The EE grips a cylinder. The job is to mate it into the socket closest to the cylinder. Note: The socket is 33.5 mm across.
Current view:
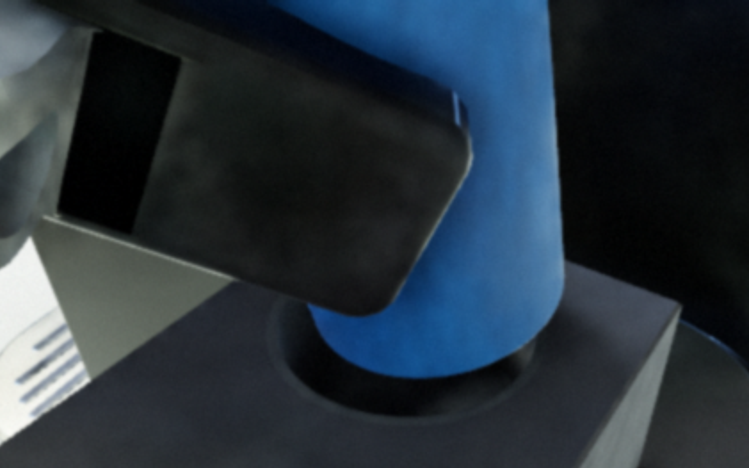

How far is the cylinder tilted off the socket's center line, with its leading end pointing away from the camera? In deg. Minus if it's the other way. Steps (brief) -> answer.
If it were straight, the cylinder would be seen about 52° from end-on
It's seen about 50° from end-on
Its rear end leans 52 - 50 = 2° towards the camera, so its leading end points away from the camera
Final answer: +2
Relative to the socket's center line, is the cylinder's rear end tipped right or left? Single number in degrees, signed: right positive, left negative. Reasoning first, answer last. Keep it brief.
Leading end at (439, 288)
30 mm back along its center line: (383, 56)
If it were straight, that would be at (440, 47)
The difference has a component of 57.5 px left
At about 10.34 px/mm, that's 57.5 / 10.34 = 5.6 mm
Its rear end leans asin(5.6 / 30) = 11° that way, so its leading end points right
Final answer: -11
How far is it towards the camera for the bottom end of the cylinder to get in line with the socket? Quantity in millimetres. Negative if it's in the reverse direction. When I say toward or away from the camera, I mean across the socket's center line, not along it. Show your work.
Leading end at (439, 288), socket at (409, 323)
Gap along the axis ≈ 6.4 mm
Pushed straight in, it lands at (439, 326)
Its miss has a component of 3.6 px towards the camera
Scale that way ≈ 5.0 px/mm
Offset = 3.6 / 5.0 = 0.7 mm
Final answer: -0.7
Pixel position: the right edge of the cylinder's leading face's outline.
(564, 270)
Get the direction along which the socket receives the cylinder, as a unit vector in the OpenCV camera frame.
[-0.09, 0.73, 0.67]
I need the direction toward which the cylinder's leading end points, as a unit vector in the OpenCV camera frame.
[0.09, 0.69, 0.72]
